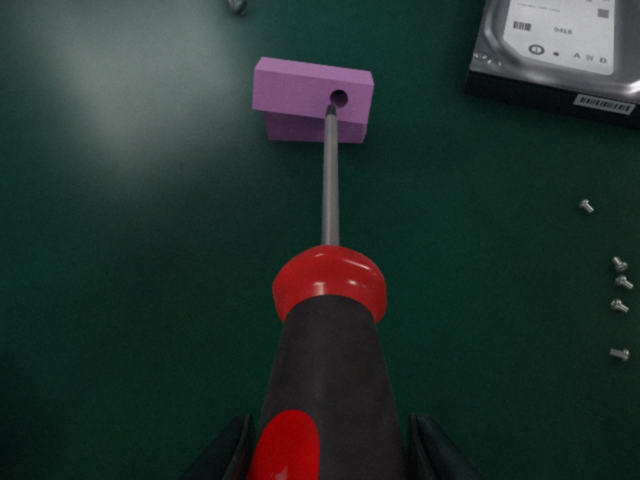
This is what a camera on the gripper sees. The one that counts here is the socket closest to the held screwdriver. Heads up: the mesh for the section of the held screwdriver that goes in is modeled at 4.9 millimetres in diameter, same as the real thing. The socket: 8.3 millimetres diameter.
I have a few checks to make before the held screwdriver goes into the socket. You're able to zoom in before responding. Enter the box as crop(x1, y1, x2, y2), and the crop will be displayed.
crop(270, 60, 370, 160)
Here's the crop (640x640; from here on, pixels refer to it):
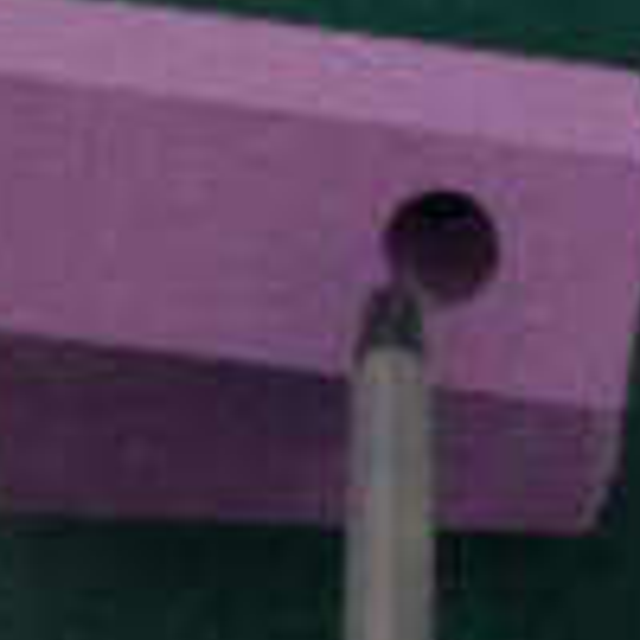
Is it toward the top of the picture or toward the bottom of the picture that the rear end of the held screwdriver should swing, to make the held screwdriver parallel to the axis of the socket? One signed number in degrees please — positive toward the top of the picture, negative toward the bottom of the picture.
7.4
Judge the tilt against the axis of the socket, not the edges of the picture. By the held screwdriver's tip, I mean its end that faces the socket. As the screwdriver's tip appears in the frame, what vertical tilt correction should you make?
Tip tilted down
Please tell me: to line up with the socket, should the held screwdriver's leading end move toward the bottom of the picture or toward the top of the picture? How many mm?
2.7 mm down
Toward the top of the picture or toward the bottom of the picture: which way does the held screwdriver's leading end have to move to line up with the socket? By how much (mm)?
2.7 mm down
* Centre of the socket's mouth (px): (440, 249)
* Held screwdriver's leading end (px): (390, 292)
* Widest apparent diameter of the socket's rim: 118 px
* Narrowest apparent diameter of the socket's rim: 116 px
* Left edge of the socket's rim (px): (381, 248)
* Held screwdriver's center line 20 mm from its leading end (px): (387, 427)
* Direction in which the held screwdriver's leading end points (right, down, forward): [0.03, -0.62, 0.79]
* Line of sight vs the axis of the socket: 14.8°
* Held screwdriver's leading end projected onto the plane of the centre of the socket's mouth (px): (392, 210)
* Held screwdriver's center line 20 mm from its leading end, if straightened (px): (389, 385)
